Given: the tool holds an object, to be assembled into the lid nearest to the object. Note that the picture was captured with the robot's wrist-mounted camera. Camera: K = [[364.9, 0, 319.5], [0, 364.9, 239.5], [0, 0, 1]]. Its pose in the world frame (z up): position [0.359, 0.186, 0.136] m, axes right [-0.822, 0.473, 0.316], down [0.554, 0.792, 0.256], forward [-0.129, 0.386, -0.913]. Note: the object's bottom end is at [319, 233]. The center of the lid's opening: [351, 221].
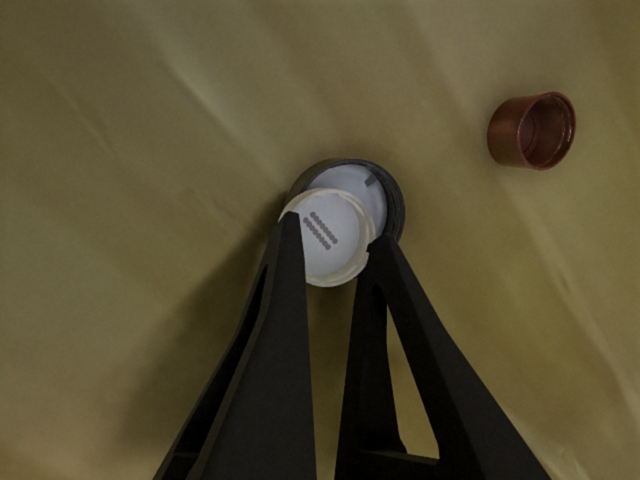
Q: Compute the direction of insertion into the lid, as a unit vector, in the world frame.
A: [0.00, 0.00, -1.00]

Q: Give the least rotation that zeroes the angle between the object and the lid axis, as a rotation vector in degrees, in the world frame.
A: [-4, 2, 0]

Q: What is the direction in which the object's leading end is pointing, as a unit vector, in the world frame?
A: [0.04, 0.07, -1.00]

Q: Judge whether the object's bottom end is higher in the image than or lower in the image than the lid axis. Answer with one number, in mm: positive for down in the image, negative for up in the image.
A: 2.3

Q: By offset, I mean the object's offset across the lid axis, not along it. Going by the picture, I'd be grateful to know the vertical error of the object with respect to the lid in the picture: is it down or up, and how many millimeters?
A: Down, 2.3 mm

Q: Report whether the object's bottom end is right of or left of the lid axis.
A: Left

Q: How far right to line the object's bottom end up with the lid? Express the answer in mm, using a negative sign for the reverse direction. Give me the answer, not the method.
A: 12.8

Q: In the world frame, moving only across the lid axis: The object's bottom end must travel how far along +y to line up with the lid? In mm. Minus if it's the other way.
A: 4.4

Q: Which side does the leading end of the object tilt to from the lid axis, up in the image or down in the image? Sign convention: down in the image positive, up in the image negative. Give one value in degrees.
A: 5
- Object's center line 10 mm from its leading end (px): [330, 238]
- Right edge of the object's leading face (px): [361, 229]
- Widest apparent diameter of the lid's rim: 118 px
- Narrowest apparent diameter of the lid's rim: 104 px
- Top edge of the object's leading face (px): [318, 187]
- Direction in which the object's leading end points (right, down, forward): [-0.32, -0.18, 0.93]
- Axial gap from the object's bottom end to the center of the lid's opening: 3.6 mm
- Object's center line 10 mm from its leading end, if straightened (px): [330, 241]
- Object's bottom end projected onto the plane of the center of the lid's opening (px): [316, 231]
